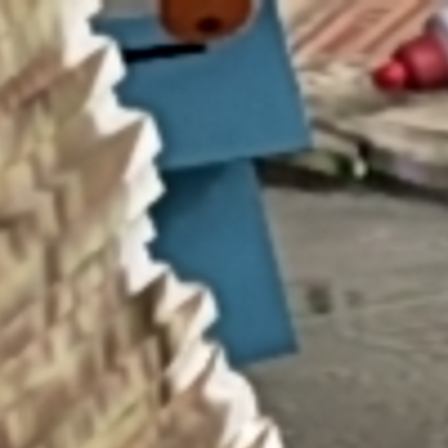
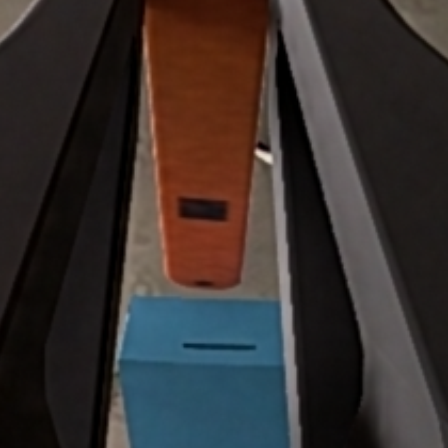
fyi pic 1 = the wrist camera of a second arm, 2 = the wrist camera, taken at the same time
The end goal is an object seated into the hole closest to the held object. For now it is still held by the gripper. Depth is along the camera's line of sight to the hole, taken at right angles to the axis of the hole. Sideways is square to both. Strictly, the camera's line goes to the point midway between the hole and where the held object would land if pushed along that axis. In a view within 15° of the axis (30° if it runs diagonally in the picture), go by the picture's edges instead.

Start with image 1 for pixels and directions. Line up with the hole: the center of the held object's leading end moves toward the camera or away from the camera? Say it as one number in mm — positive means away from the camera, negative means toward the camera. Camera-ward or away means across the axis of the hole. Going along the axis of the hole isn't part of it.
-2.4

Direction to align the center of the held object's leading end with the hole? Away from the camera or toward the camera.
Toward

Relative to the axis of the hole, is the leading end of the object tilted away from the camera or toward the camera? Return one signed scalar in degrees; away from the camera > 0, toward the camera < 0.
6

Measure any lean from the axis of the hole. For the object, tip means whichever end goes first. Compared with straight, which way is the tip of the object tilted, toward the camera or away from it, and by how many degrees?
Away from the camera, 6°
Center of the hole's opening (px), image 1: [158, 52]
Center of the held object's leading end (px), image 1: [207, 41]
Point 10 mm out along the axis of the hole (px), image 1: [176, 49]
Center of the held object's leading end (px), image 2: [203, 288]
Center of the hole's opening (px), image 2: [219, 347]
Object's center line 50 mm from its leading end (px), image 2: [204, 205]
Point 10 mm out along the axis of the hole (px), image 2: [217, 315]
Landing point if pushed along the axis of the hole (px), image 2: [207, 348]
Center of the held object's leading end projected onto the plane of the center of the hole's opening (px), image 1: [172, 46]
